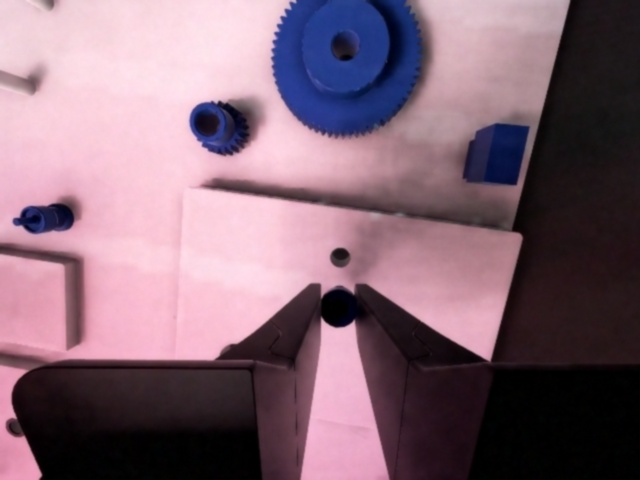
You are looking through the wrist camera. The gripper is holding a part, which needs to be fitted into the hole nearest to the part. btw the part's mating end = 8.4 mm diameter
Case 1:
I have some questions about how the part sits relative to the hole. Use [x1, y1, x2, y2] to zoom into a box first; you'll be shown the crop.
[270, 220, 390, 340]
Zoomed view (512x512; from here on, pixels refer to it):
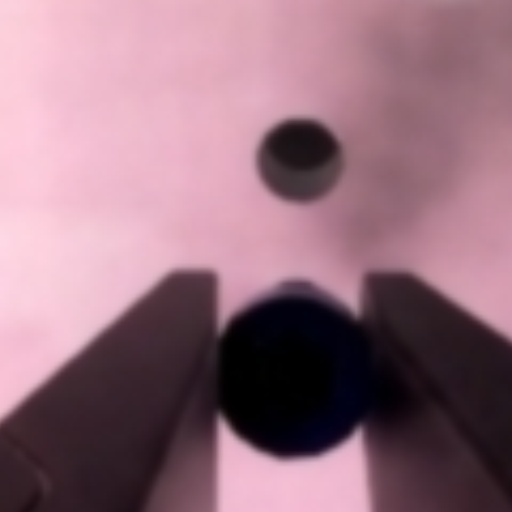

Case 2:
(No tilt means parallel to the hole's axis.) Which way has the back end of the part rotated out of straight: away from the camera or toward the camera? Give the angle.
Toward the camera, 12°

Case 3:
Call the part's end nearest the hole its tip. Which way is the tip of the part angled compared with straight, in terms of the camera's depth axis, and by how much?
Away from the camera, 12°
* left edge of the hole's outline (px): [257, 158]
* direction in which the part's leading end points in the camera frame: [0.07, 0.04, 1.00]

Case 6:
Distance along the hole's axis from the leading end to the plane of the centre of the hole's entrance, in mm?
Unclear when looking along the axis: roughly 0 to 12 mm. A side view would help.
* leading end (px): [296, 320]
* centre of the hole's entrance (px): [300, 160]
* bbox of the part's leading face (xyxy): [255, 278, 338, 361]

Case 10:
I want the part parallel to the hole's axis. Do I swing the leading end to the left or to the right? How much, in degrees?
0°
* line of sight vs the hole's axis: 13°

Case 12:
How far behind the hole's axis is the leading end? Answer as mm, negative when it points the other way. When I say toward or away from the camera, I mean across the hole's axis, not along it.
+14.2

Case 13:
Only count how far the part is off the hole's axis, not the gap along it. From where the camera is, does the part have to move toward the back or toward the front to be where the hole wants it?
front
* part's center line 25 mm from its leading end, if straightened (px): [291, 429]
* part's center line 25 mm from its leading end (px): [294, 366]
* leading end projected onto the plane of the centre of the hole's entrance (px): [298, 290]
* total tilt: 12°
